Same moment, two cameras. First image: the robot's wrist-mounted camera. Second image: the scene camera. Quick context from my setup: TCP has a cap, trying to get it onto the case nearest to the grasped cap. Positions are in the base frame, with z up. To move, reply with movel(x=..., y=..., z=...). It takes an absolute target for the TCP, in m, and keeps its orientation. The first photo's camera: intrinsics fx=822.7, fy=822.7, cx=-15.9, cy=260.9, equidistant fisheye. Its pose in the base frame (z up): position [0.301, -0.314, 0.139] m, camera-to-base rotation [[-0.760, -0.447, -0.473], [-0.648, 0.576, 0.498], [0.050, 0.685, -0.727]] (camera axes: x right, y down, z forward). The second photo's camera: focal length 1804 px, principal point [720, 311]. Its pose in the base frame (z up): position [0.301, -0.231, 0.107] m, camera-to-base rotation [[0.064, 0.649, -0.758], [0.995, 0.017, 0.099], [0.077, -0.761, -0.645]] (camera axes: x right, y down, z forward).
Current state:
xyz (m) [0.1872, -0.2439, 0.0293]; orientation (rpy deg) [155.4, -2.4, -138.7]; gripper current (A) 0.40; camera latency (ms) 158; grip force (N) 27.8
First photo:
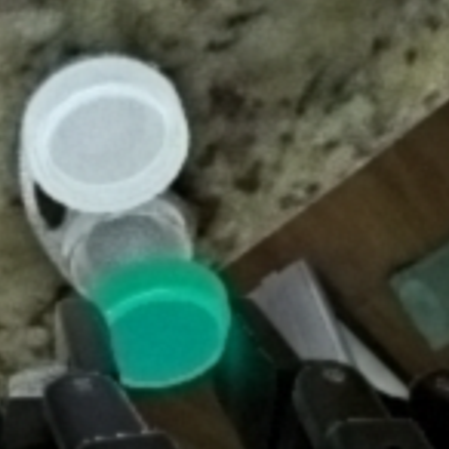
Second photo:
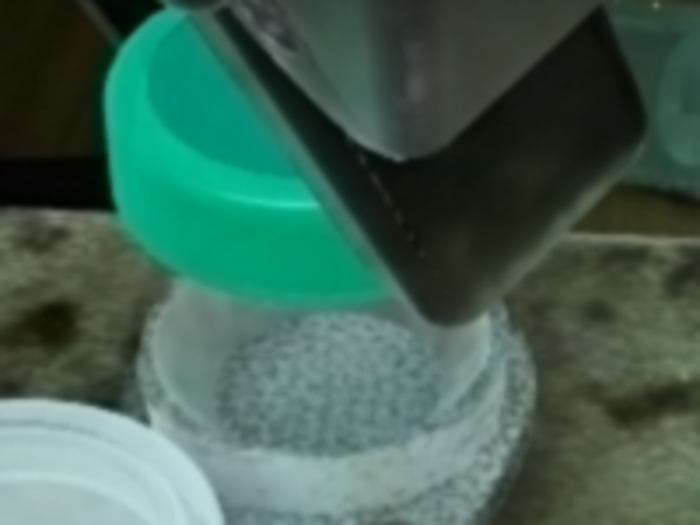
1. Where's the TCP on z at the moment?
0.0293
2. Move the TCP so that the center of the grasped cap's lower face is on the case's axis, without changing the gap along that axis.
movel(x=0.1925, y=-0.2445, z=0.0293)
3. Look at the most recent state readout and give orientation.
[155.4, -2.4, -138.7]
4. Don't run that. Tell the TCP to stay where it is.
movel(x=0.1872, y=-0.2439, z=0.0293)
